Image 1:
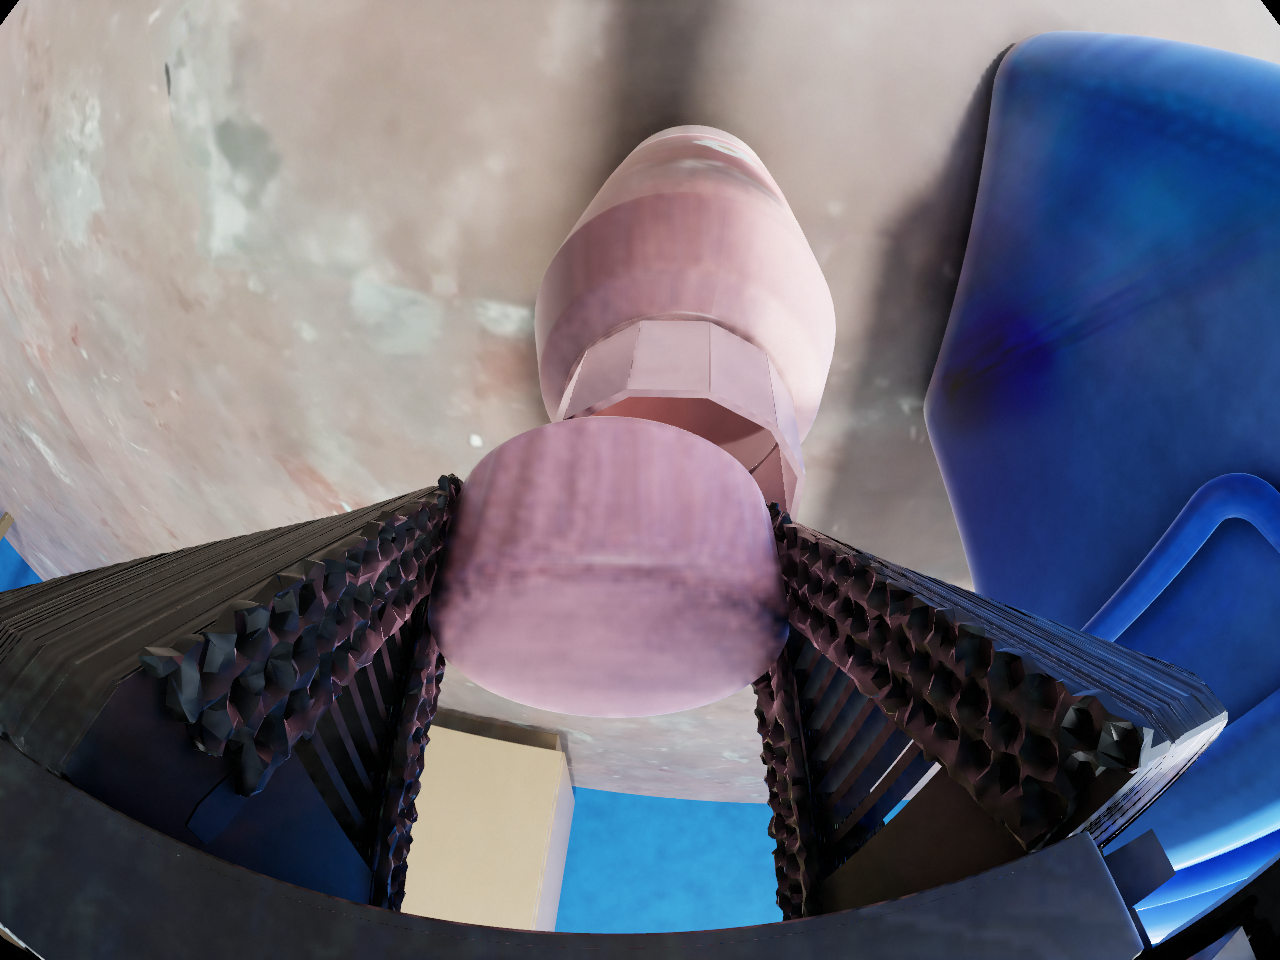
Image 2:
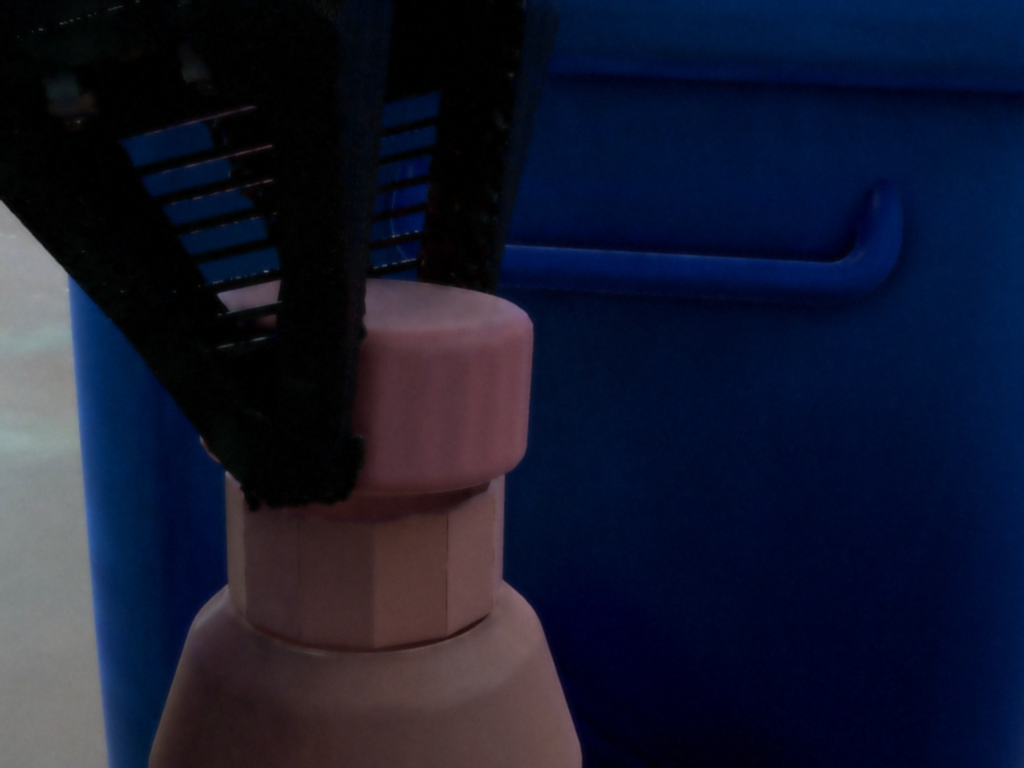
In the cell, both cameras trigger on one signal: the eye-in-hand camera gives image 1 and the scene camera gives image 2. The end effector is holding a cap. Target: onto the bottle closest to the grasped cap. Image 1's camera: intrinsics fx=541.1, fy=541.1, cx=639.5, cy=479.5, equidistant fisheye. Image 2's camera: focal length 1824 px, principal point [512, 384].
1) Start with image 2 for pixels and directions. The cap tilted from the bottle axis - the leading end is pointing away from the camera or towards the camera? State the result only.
Towards

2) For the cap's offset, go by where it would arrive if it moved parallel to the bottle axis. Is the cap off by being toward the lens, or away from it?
Toward the lens, 10.0 mm.

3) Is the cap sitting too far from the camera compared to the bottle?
No

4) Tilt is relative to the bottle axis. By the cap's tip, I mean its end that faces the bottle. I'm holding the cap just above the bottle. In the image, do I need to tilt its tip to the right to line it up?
Yes

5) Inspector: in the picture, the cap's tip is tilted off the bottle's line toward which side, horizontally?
Left
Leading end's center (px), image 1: [611, 528]
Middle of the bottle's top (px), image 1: [670, 497]
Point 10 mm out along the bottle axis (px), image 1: [666, 541]
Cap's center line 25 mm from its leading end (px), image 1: [607, 660]
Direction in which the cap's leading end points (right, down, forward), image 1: [-0.01, -0.72, 0.70]
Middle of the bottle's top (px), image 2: [365, 469]
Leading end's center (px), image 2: [363, 454]
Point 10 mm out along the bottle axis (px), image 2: [365, 414]
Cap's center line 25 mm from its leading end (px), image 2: [369, 306]
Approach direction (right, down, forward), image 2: [-0.02, 0.95, 0.31]
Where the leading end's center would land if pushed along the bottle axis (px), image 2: [363, 491]
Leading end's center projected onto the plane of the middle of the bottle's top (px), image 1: [616, 501]

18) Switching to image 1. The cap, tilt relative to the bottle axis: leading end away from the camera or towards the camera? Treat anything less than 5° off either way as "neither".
neither
